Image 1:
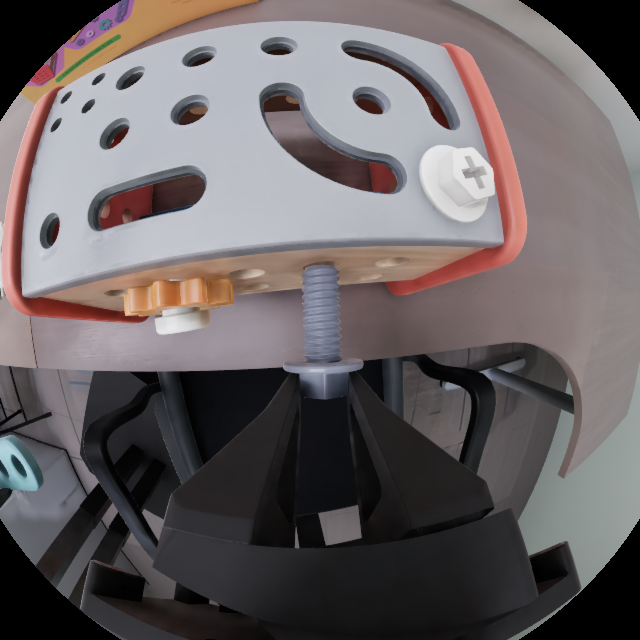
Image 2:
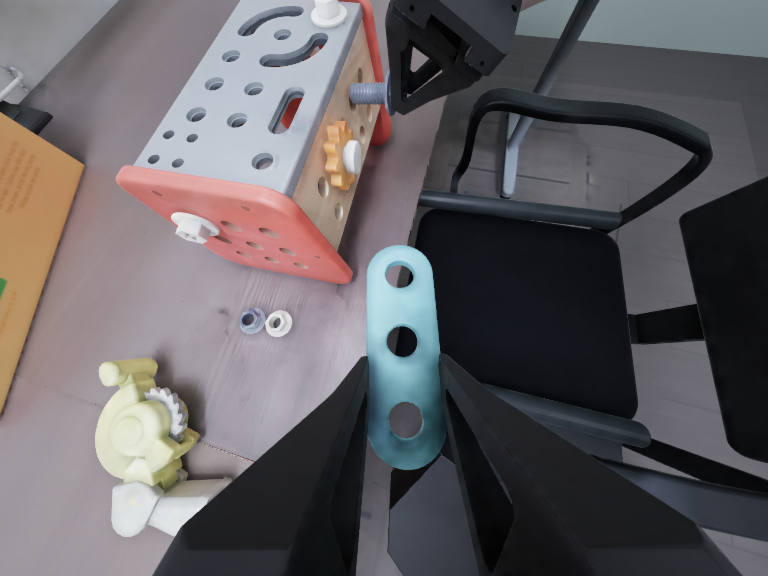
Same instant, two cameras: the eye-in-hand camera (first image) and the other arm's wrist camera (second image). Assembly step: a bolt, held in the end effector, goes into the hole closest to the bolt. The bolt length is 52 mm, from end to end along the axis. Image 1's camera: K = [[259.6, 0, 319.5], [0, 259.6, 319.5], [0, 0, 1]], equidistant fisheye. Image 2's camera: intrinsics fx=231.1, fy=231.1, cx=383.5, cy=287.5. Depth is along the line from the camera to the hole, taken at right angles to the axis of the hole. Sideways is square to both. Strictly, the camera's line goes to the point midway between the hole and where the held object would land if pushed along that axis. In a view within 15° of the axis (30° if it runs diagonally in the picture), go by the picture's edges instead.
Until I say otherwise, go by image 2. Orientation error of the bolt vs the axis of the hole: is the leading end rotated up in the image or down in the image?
up

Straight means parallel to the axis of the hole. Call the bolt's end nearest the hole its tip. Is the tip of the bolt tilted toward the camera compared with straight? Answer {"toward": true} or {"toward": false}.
{"toward": false}

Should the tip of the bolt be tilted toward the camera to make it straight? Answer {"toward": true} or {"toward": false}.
{"toward": true}

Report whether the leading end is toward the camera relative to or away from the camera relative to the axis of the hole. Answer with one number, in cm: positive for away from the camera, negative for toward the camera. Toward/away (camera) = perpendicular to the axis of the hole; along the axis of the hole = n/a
-0.66

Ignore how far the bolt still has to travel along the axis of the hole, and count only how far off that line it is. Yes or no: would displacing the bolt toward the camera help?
No

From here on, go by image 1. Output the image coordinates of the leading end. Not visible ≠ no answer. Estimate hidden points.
(321, 268)

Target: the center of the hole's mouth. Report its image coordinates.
(321, 266)

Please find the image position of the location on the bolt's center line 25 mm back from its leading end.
(323, 328)

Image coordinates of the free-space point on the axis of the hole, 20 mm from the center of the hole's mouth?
(326, 309)

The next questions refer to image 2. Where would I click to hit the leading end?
(352, 93)

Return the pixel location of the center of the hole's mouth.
(352, 103)

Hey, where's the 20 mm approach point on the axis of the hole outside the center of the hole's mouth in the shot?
(371, 101)

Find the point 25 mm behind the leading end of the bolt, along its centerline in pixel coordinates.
(376, 93)

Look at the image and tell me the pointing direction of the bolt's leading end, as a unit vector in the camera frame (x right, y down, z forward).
[-0.94, -0.21, 0.28]

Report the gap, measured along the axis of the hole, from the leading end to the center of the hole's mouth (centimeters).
0.33

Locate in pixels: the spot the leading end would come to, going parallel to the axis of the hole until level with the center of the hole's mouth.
(349, 93)

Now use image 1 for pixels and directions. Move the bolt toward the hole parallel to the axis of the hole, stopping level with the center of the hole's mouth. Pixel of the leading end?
(320, 260)

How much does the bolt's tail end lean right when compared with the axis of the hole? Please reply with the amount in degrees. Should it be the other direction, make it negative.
-5

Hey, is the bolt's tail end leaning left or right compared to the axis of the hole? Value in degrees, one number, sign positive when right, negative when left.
-5
